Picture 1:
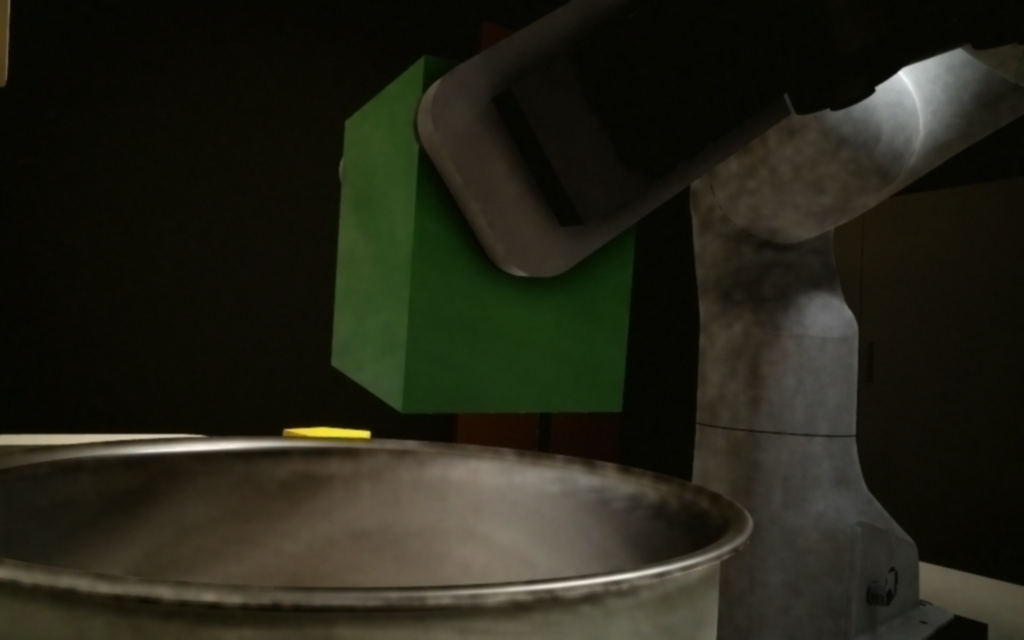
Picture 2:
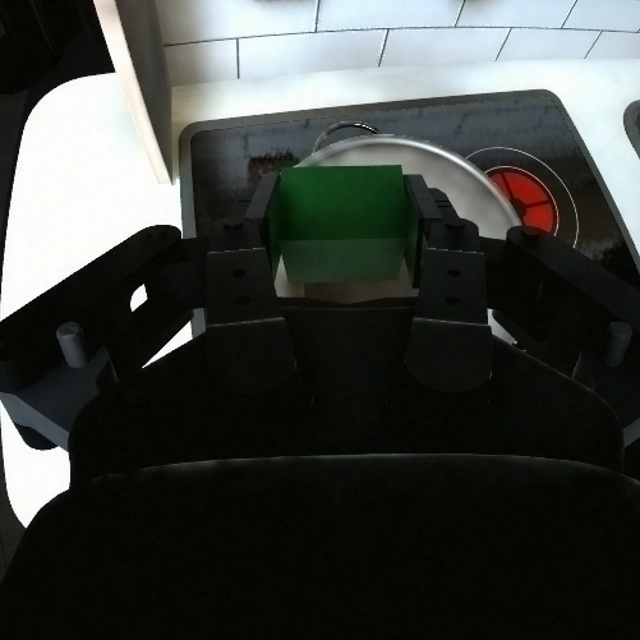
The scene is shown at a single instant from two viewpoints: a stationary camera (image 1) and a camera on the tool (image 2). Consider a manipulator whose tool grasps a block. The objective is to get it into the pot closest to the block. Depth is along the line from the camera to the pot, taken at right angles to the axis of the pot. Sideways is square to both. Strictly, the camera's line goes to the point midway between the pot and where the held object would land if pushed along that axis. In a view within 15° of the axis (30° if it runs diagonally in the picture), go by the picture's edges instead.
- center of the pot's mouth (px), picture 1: [358, 477]
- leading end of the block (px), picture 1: [458, 385]
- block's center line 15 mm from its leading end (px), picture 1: [465, 271]
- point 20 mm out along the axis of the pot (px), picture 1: [367, 353]
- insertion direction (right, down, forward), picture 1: [-0.06, 1.00, -0.06]
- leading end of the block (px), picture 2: [341, 249]
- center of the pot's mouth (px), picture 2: [403, 252]
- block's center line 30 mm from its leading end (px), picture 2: [342, 210]
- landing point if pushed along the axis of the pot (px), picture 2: [336, 264]
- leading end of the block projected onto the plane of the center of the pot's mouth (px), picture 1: [450, 511]
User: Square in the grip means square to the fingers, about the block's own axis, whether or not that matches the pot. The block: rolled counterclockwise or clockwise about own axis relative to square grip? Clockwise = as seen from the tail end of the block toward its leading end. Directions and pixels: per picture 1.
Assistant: counterclockwise
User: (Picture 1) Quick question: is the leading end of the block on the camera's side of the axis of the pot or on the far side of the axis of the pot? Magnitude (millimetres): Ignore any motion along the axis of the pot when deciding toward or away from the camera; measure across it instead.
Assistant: camera's side, 25.5 mm
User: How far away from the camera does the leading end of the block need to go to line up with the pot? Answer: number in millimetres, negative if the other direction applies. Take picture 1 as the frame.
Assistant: 25.5
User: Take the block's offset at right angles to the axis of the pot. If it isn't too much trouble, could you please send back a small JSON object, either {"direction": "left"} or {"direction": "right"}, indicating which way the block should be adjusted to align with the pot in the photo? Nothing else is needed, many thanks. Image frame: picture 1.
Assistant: {"direction": "left"}
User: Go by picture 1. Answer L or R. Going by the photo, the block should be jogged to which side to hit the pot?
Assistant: L
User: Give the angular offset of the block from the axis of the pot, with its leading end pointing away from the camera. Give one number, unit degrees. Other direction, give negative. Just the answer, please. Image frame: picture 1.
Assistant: 6
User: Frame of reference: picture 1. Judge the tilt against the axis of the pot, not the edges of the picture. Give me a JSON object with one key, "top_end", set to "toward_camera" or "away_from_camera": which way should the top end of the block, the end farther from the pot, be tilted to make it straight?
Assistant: {"top_end": "away_from_camera"}
